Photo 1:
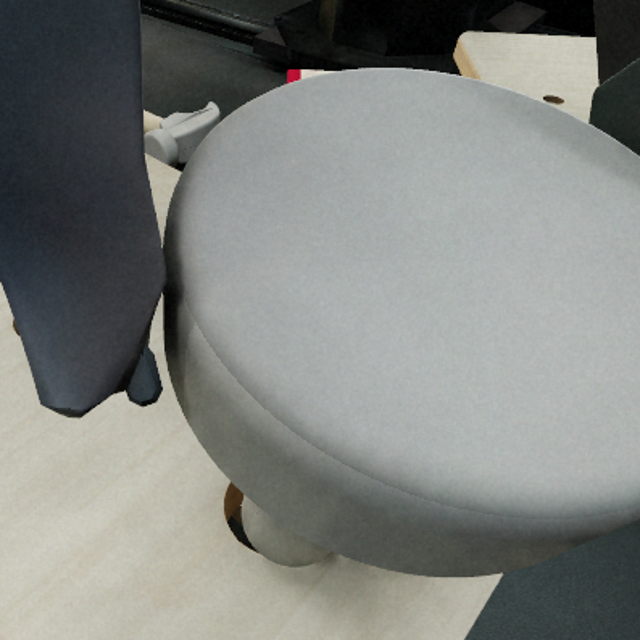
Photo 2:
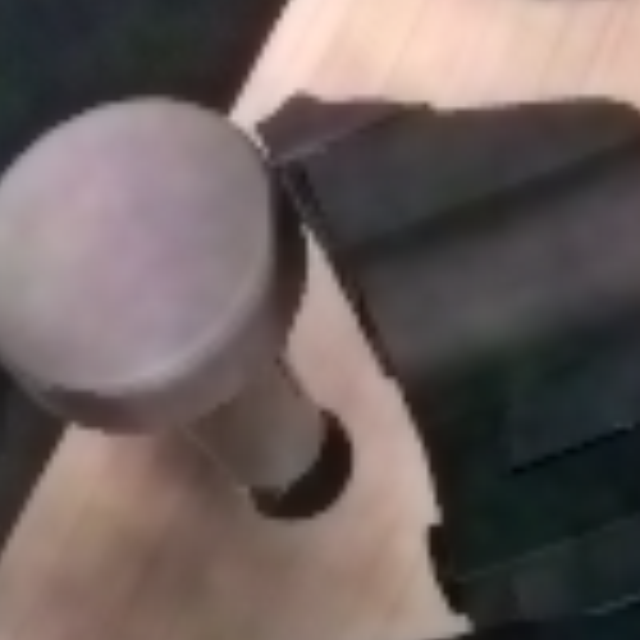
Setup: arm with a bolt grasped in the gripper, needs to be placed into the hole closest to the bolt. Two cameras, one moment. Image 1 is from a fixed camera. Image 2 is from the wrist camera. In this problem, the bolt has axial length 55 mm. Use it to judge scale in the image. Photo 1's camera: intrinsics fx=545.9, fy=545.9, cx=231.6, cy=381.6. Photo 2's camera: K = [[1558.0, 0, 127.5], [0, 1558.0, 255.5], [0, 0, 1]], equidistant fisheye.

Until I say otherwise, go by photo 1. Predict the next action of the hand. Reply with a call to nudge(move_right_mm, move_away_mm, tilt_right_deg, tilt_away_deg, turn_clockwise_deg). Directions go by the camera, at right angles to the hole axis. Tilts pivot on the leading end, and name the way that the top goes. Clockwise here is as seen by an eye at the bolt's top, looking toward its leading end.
nudge(-2.3, 2.5, -6, 8, 0)
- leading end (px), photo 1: [291, 515]
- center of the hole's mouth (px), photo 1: [277, 505]
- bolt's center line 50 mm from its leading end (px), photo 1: [427, 288]
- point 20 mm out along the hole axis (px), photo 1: [290, 428]
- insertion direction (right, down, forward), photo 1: [-0.02, 0.64, 0.77]
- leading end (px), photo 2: [270, 437]
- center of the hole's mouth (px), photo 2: [292, 460]
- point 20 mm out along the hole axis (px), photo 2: [264, 423]
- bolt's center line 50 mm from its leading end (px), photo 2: [132, 258]
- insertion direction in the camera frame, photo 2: [0.26, 0.34, 0.91]
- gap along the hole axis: 3 mm
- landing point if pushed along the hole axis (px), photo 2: [273, 442]
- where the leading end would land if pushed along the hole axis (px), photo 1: [289, 524]
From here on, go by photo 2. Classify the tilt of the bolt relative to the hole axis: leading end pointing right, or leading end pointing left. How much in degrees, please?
right, 6°
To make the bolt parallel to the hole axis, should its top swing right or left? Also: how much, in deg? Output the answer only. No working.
right, 6°
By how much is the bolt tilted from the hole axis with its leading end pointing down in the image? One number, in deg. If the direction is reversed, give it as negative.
8
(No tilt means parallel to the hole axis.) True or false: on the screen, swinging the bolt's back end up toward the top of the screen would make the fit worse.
True
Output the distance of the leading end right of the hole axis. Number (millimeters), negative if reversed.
-2
